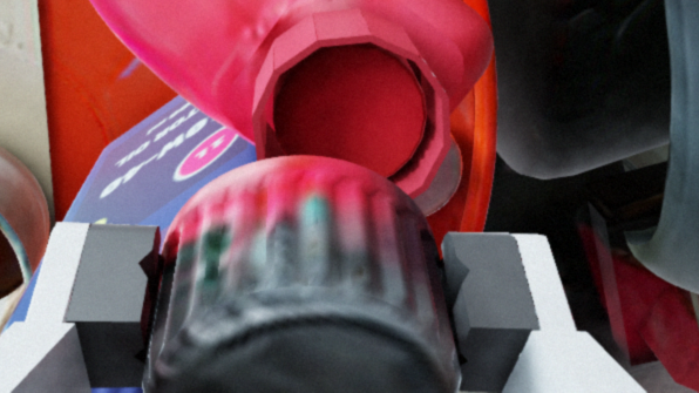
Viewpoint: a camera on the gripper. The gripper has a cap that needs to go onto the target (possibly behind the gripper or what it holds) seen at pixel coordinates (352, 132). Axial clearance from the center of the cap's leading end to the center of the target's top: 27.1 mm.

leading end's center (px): (299, 272)
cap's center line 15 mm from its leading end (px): (301, 345)
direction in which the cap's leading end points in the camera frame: [-0.03, -0.42, 0.90]
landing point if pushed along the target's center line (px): (296, 196)
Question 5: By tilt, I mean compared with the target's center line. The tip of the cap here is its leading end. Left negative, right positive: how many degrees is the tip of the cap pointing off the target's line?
2°
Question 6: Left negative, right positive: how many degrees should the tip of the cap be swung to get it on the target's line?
-2°
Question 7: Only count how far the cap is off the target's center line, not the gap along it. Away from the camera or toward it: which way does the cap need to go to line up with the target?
toward
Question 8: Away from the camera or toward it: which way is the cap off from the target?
away
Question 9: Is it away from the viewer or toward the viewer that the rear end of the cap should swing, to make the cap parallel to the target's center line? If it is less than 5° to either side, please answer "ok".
toward
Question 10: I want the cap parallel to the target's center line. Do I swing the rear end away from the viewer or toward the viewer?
toward
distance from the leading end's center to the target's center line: 17.0 mm
